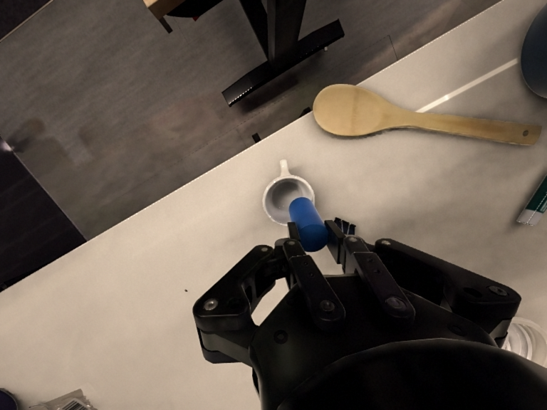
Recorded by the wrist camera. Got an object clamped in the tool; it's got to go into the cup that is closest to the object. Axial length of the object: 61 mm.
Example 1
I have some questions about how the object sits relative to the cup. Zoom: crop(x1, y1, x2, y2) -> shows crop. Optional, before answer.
crop(210, 140, 350, 280)
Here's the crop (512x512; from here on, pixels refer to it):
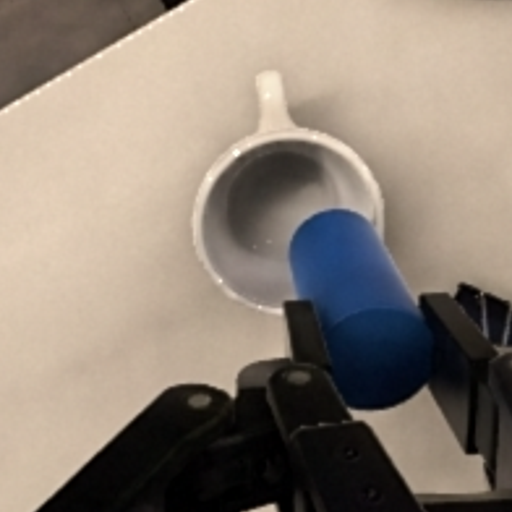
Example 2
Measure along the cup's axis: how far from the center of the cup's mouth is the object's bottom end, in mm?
Hard to tell from nearly end-on: about 0 to 12 mm. A look from the side would settle it.
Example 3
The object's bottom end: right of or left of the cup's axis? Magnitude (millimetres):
right, 13 mm
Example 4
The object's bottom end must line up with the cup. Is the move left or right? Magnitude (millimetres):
left, 13 mm
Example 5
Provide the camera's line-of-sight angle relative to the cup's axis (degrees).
13°
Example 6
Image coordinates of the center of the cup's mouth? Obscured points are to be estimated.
(289, 228)
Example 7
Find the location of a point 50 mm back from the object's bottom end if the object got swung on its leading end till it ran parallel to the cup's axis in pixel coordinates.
(364, 302)
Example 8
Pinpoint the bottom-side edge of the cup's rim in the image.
(288, 311)
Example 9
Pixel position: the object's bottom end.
(334, 251)
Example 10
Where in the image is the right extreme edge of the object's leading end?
(380, 251)
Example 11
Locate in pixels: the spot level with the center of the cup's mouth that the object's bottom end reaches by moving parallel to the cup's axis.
(331, 245)
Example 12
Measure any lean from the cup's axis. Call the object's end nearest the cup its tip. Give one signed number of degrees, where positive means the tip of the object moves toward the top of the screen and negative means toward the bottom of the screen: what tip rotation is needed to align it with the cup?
-11
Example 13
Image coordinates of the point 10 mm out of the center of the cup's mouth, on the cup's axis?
(292, 234)
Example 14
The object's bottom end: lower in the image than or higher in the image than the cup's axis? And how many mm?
lower, 6 mm
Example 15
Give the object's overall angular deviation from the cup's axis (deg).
11°
